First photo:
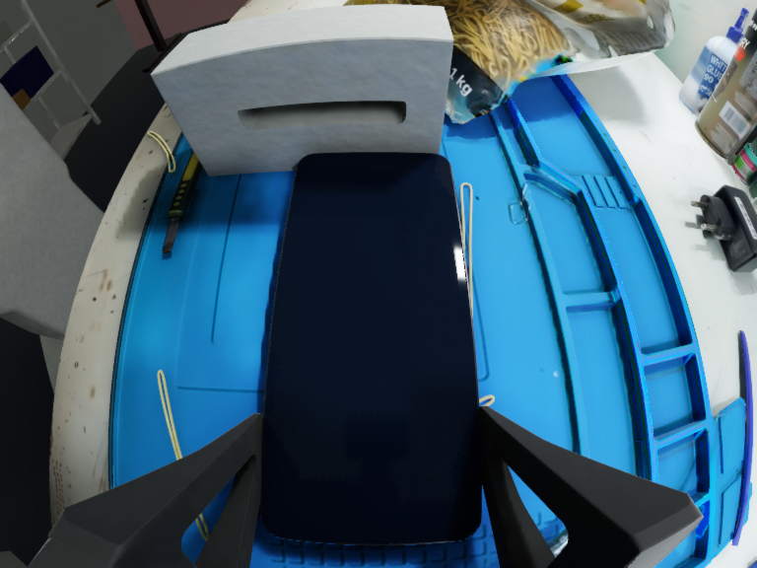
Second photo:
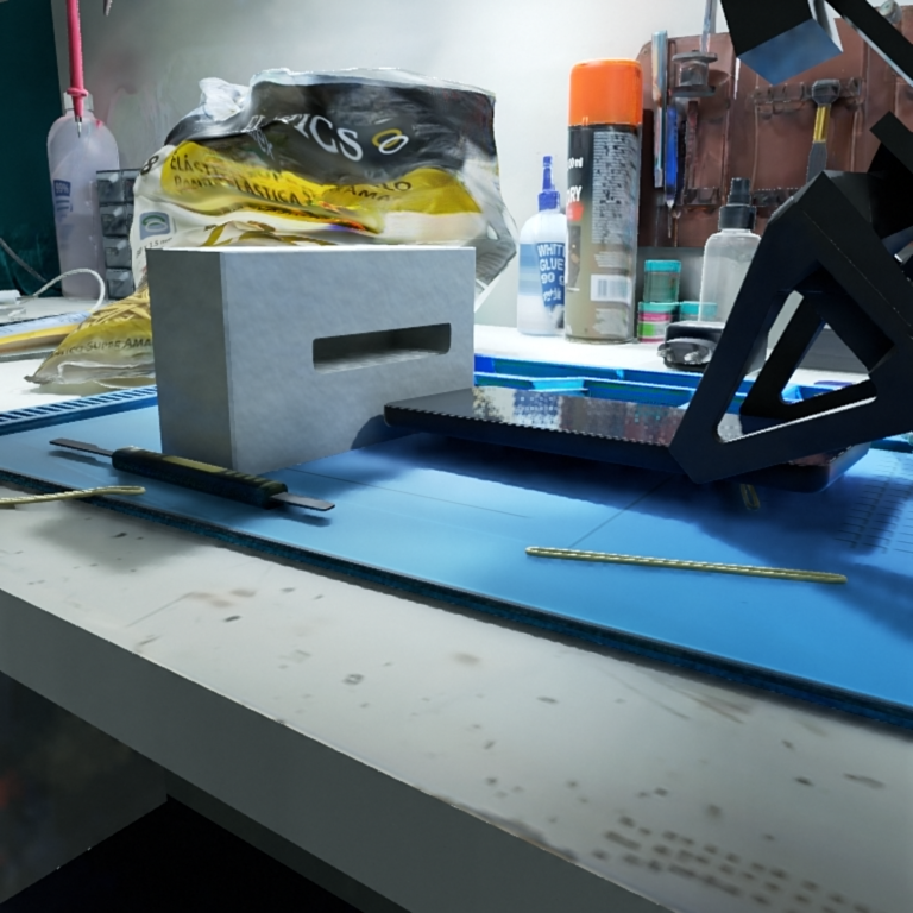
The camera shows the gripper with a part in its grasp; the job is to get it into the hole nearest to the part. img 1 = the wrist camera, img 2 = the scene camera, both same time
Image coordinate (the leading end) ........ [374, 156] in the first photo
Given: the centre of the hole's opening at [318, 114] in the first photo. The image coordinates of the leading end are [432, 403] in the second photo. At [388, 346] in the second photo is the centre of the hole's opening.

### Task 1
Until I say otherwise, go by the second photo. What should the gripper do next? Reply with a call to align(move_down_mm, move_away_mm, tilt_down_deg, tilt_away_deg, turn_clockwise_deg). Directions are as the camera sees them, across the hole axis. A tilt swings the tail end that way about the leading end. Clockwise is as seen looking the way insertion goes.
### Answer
align(-20.1, -29.3, 1, -3, -2)
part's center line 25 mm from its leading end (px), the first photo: [373, 194]
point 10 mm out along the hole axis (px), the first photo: [314, 127]
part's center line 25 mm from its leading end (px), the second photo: [481, 409]
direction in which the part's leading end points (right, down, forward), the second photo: [-0.81, -0.14, 0.57]
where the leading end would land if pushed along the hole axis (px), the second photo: [428, 402]
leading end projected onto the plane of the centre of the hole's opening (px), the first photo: [374, 153]

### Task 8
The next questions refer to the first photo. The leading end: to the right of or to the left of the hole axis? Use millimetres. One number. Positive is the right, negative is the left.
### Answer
+29.6

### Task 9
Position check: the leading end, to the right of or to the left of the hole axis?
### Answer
right
